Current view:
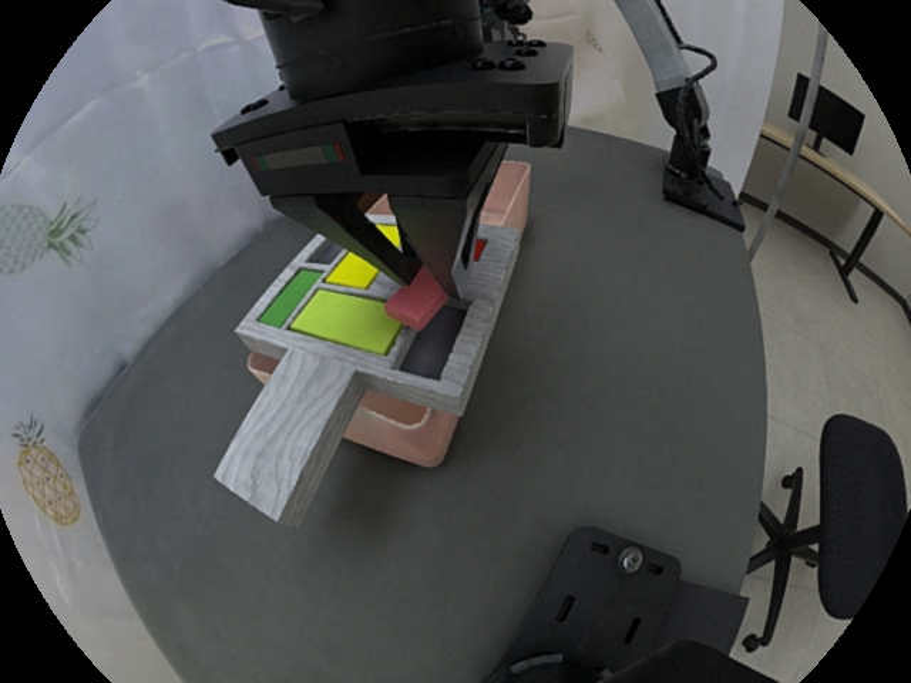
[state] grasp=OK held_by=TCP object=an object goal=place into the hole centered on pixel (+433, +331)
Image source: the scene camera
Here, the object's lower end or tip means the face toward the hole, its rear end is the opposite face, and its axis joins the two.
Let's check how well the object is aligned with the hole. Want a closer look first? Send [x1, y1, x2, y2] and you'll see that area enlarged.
[280, 210, 540, 470]
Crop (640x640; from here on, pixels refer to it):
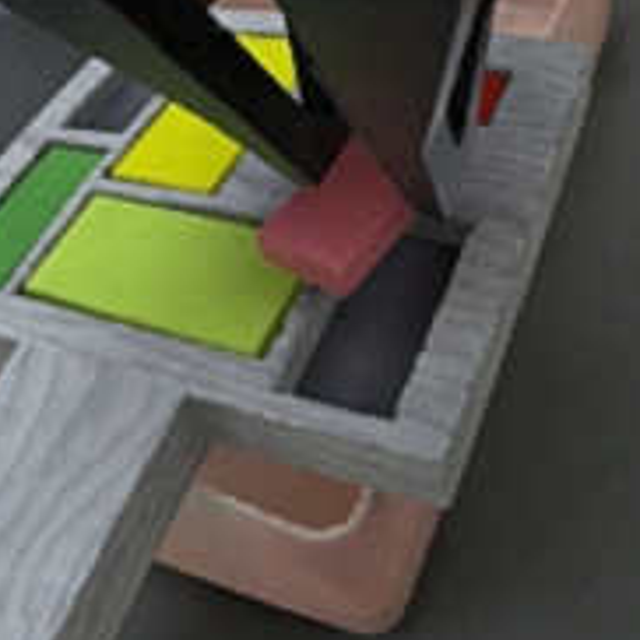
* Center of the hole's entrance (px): (378, 298)
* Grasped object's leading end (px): (373, 203)
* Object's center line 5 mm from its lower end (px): (369, 183)

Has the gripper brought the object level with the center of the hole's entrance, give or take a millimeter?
No
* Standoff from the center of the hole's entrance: 5.3 mm
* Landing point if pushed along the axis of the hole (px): (376, 223)

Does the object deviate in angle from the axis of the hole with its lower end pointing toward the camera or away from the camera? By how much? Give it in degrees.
Away, 0.3°

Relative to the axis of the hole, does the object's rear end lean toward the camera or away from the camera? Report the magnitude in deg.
Toward, 0.3°

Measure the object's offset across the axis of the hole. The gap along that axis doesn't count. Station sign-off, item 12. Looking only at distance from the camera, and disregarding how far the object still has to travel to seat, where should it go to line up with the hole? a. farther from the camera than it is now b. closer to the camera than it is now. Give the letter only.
b

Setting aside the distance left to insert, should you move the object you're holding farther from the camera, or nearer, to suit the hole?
Nearer

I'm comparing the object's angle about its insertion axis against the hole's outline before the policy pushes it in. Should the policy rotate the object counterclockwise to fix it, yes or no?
Yes.

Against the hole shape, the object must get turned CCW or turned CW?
CCW

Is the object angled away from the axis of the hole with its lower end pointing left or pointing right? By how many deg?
Right, 0.7°
